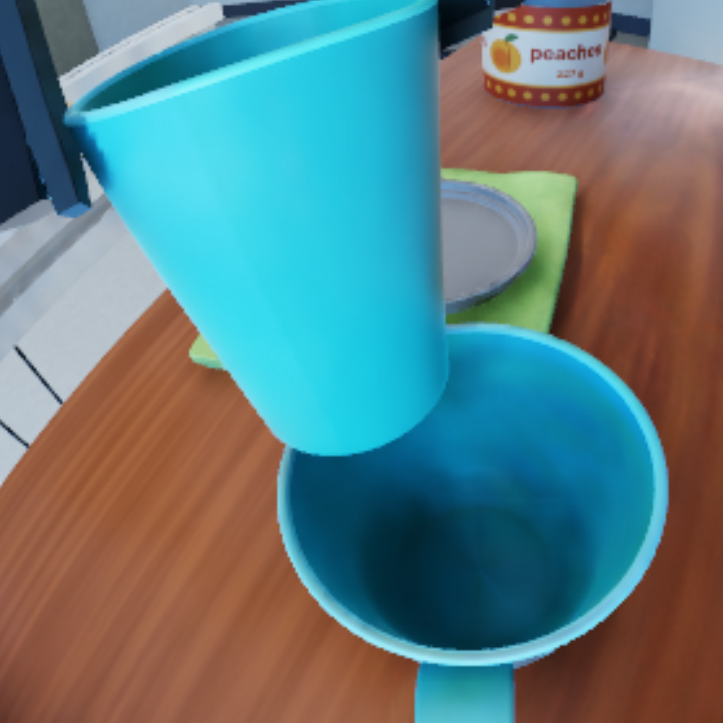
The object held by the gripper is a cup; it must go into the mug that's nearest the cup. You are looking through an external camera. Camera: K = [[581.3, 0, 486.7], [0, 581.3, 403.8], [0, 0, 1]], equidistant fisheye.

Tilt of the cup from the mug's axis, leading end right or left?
right
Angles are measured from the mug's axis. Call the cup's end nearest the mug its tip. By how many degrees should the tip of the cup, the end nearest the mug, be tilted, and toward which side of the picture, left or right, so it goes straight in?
3° to the left
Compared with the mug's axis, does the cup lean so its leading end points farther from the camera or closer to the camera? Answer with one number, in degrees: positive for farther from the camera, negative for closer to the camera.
-6
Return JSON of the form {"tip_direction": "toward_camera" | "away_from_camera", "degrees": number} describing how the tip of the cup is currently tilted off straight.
{"tip_direction": "toward_camera", "degrees": 6}
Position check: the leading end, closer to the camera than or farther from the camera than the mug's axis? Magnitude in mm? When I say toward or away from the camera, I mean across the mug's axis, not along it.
16.3 mm farther
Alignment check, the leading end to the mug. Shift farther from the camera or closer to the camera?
closer
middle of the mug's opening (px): (470, 463)
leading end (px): (354, 382)
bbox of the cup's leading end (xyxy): [264, 320, 450, 459]
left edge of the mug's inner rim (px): (287, 503)
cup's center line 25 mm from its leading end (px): (306, 245)
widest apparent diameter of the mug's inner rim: 370 px
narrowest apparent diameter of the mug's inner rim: 319 px
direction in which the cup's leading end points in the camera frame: [0.10, 0.67, 0.73]
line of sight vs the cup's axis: 48 degrees
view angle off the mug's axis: 31 degrees
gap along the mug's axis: 4.0 mm
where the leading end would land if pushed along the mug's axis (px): (359, 398)
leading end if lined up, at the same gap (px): (468, 448)
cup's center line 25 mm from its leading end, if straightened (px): (317, 254)
